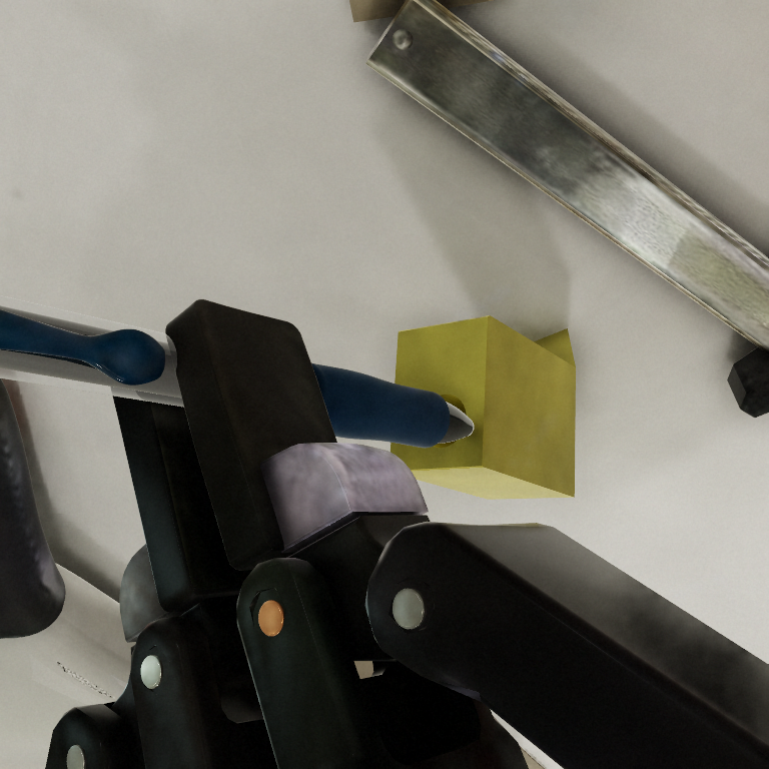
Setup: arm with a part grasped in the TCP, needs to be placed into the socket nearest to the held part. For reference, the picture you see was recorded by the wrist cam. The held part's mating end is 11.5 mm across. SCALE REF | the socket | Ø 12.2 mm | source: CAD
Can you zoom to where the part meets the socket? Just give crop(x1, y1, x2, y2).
crop(350, 370, 590, 610)
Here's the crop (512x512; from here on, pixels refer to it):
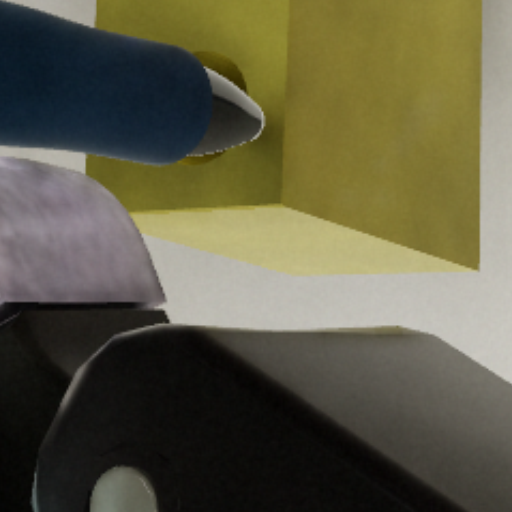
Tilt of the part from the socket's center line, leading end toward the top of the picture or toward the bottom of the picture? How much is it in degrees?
5° up
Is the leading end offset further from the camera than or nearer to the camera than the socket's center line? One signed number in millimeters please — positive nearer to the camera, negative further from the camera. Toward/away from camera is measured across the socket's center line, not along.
7.1
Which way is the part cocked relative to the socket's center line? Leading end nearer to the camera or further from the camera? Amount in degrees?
3° further
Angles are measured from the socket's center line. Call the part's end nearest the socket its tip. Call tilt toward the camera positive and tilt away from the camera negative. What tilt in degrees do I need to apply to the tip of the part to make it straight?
+3°
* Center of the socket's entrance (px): [197, 107]
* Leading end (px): [248, 121]
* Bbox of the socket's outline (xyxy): [149, 50, 247, 165]
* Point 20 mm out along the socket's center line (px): [83, 63]
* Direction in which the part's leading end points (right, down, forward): [0.59, 0.14, 0.79]
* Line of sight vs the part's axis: 32°
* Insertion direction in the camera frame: [0.60, 0.24, 0.76]
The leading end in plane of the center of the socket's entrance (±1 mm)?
Yes
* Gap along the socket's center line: 0.9 mm
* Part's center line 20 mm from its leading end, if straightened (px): [134, 77]
